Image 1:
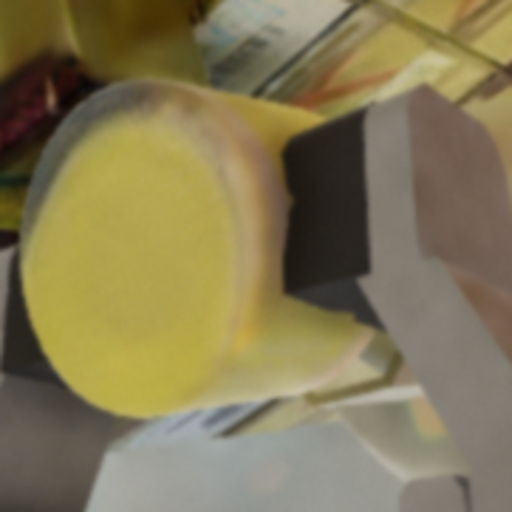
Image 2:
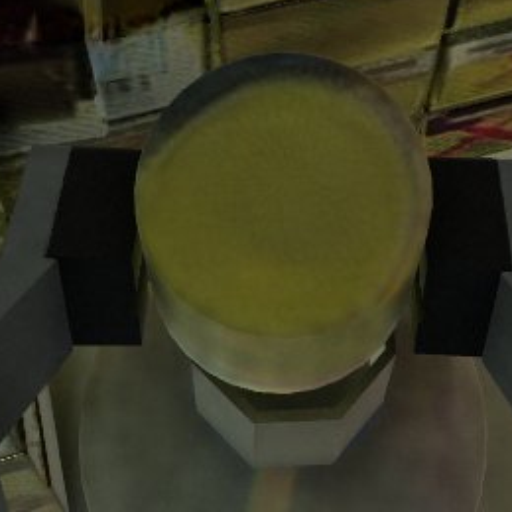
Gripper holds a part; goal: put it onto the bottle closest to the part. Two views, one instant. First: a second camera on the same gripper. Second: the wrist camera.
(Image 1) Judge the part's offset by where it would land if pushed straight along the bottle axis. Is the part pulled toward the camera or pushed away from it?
pushed
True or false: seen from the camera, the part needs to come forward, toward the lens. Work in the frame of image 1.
True
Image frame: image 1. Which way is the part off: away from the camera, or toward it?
away
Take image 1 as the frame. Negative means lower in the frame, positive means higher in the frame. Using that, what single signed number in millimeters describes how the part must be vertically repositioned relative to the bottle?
-4.1 mm
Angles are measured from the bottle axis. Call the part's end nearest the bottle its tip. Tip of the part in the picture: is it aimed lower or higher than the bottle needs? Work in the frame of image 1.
higher
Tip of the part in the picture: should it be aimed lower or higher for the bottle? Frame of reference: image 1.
lower
